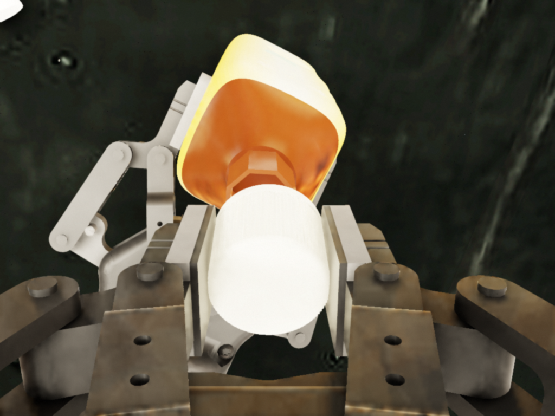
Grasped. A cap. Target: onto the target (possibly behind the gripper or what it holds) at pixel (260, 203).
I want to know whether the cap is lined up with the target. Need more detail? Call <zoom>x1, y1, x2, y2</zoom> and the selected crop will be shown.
<zoom>160, 90, 410, 340</zoom>
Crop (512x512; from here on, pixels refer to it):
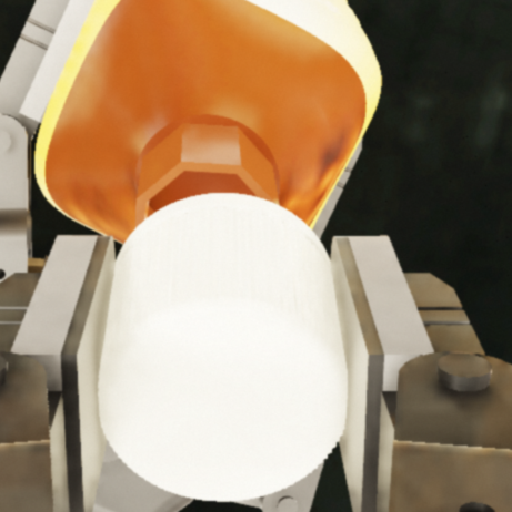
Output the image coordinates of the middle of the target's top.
(205, 231)
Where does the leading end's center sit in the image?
(223, 290)
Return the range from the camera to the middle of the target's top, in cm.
18.9 cm
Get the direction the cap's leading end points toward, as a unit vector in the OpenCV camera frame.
[-0.02, -0.50, 0.87]
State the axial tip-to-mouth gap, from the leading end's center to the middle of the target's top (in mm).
28 mm
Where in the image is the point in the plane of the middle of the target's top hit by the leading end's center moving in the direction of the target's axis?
(221, 217)
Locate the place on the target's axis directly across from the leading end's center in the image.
(205, 306)
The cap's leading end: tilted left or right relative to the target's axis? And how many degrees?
0°
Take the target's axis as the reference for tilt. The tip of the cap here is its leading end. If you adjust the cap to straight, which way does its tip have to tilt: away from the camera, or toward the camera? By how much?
Away from the camera, 9 degrees
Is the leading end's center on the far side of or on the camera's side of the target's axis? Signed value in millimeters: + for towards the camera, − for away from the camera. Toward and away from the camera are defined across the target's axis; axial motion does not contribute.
2
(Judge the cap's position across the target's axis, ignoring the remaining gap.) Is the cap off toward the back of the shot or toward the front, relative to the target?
Toward the front
